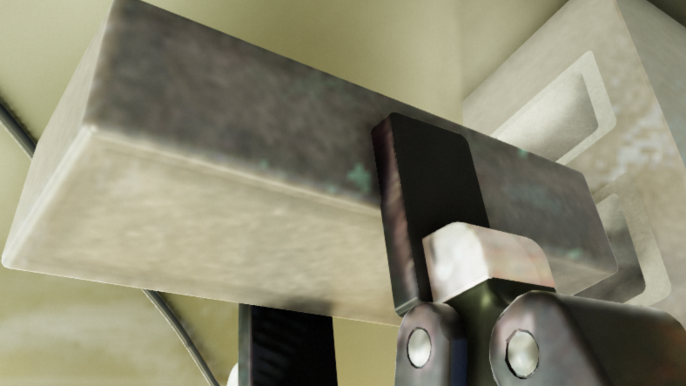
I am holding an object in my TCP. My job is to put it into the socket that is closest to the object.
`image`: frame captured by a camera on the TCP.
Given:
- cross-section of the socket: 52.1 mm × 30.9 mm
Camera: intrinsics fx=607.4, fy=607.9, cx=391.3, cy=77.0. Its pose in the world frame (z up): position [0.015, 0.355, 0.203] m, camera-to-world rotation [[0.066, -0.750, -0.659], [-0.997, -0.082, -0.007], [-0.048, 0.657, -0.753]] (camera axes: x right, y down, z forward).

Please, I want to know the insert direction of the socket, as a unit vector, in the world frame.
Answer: [-0.50, -0.87, 0.00]

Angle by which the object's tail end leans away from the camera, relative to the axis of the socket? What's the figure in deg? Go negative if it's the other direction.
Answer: -11

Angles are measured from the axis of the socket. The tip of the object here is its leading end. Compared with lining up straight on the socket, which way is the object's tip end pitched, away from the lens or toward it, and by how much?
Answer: Away from the lens, 11°

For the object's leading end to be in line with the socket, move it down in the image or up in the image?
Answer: Down

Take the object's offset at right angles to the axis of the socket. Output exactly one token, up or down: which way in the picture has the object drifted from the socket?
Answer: up

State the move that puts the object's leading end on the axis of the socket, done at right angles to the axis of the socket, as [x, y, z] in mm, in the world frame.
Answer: [-1.2, 0.7, 1.6]

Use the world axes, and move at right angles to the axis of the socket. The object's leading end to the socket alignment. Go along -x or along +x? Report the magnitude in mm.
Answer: 1.2 mm -x

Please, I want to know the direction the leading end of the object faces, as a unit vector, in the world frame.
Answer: [-0.53, -0.82, -0.21]

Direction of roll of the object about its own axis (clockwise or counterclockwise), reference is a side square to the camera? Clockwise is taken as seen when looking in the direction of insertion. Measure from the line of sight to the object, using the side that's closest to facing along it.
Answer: Counterclockwise

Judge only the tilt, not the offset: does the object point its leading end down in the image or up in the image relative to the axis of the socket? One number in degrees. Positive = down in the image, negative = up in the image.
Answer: -7

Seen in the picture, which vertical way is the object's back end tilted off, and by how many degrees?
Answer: Down, 7°

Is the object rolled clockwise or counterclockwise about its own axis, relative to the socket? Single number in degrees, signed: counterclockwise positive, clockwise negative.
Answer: -1
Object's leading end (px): (532, 257)
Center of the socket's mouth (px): (561, 279)
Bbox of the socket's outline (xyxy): [497, 189, 647, 365]
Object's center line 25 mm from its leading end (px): (468, 241)
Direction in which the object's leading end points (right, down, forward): [0.79, 0.33, 0.52]
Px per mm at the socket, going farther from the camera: 2.5
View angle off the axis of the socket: 49°
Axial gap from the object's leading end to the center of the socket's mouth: 11.7 mm
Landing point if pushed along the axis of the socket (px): (563, 272)
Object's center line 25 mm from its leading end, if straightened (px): (462, 225)
